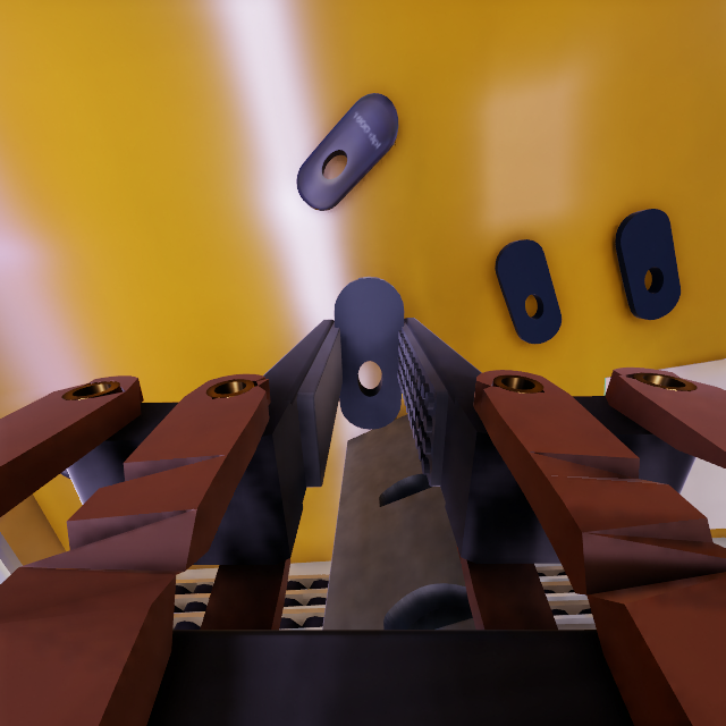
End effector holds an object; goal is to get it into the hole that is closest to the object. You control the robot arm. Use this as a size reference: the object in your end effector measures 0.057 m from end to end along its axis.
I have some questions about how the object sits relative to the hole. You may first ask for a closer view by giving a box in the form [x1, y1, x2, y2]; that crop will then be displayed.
[180, 220, 550, 590]
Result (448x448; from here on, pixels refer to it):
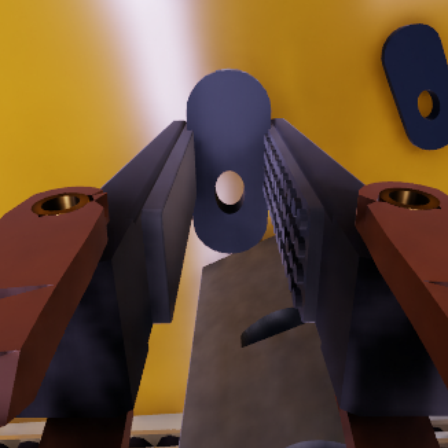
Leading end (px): (230, 248)
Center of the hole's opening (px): (274, 322)
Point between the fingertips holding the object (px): (228, 155)
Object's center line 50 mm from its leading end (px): (228, 94)
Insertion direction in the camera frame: [0.46, 0.84, 0.27]
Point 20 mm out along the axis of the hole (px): (250, 281)
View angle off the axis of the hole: 50 degrees
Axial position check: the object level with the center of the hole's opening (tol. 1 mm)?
No
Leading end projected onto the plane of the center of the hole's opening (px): (276, 326)
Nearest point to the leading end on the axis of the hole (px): (229, 245)
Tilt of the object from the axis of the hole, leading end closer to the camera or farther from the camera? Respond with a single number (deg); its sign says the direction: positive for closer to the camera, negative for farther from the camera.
-10
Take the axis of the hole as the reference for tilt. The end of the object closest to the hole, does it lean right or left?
It leans left.
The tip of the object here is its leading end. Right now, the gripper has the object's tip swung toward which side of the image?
Left
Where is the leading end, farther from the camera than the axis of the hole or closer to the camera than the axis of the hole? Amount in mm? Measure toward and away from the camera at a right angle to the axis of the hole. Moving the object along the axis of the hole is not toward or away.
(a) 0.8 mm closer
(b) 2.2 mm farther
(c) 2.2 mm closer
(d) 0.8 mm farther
c
